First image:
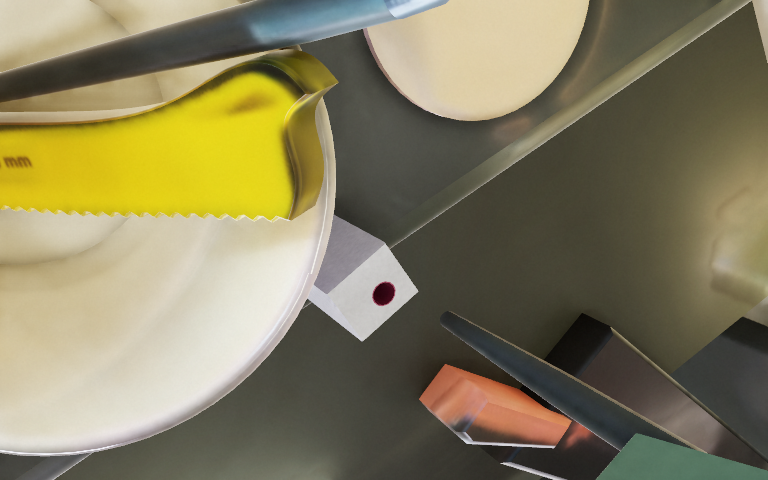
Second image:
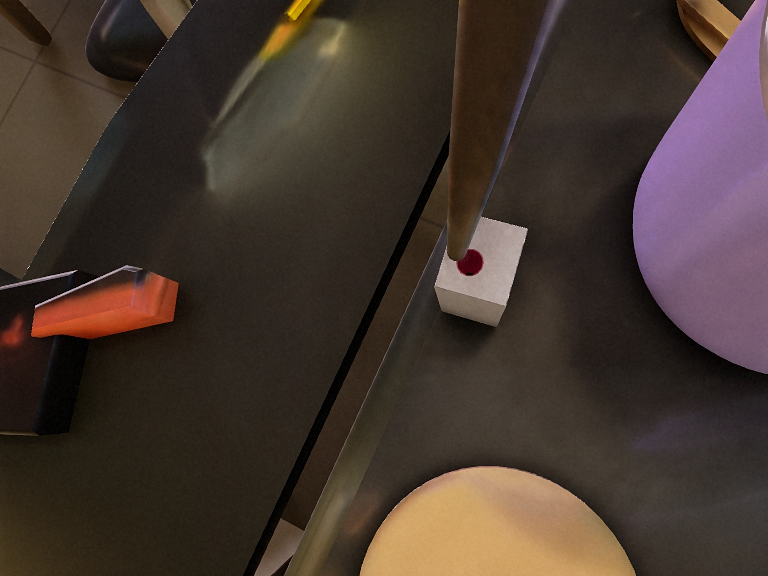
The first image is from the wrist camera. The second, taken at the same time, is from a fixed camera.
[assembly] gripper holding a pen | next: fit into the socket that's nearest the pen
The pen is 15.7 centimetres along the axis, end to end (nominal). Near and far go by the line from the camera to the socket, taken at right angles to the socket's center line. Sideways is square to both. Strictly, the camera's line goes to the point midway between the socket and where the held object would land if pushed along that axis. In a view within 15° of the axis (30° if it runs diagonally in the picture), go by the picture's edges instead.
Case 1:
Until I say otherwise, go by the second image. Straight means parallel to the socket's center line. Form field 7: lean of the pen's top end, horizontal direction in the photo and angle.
Right, 4°

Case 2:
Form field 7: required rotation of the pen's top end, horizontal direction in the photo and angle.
Left, 4°

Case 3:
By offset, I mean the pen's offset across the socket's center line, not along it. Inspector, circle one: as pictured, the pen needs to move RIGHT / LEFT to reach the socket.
Right

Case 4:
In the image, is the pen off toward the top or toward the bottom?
Bottom

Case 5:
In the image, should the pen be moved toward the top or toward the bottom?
Top

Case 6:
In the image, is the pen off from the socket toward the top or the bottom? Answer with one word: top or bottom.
bottom
